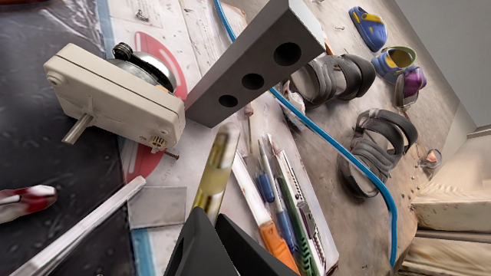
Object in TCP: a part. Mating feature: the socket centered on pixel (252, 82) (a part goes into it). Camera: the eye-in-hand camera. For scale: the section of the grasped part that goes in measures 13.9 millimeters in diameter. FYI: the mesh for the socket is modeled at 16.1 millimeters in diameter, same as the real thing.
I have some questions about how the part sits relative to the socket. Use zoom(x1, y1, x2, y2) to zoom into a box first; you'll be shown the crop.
zoom(150, 30, 320, 200)
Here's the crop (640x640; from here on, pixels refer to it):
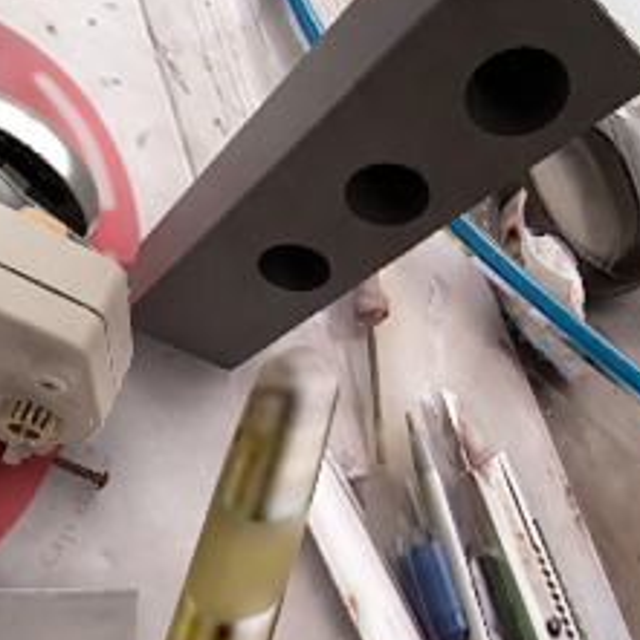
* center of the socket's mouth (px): [387, 196]
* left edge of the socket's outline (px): [344, 191]
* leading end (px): [307, 355]
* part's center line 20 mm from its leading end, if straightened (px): [293, 465]
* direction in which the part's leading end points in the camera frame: [0.22, -0.87, 0.44]

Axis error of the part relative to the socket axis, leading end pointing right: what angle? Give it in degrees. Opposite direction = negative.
+8.8
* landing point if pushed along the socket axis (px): [326, 200]
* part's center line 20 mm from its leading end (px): [274, 462]
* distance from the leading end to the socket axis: 12 mm
